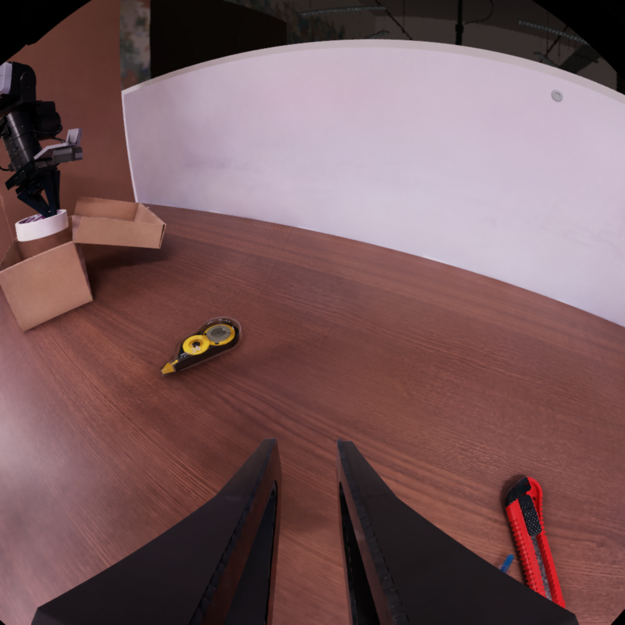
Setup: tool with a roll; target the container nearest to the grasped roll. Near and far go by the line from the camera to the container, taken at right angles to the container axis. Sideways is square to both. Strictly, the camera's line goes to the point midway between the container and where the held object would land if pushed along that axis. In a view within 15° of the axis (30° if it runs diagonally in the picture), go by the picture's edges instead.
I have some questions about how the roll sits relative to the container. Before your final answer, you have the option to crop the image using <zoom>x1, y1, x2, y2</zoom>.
<zoom>0, 200, 170, 370</zoom>
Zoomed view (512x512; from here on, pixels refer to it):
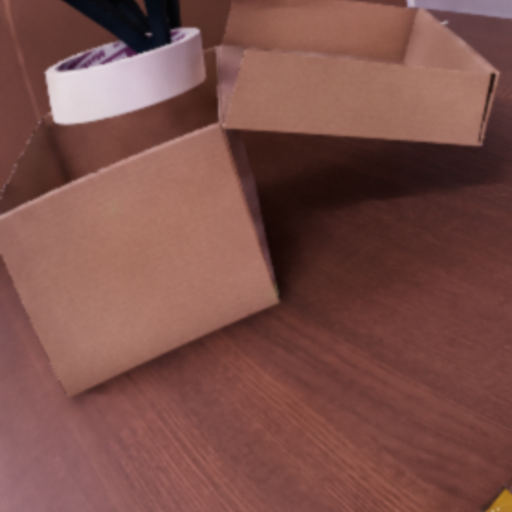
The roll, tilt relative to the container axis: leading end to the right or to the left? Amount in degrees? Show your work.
Leading end at [129, 96]
20 mm back along its center line: [123, 59]
If it were straight, that would be at [119, 61]
The difference has a component of 4.6 px to the right
At about 1.81 px/mm, that's 4.6 / 1.81 = 2.5 mm
Its tail end leans asin(2.5 / 20) = 7° that way, so its leading end points to the left
Answer: Left, 7°
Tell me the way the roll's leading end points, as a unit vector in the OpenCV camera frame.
[-0.08, 0.87, 0.48]
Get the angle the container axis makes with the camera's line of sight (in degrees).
78°
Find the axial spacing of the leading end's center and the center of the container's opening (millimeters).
13.2 mm
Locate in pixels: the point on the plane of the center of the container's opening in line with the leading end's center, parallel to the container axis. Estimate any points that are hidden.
[136, 119]
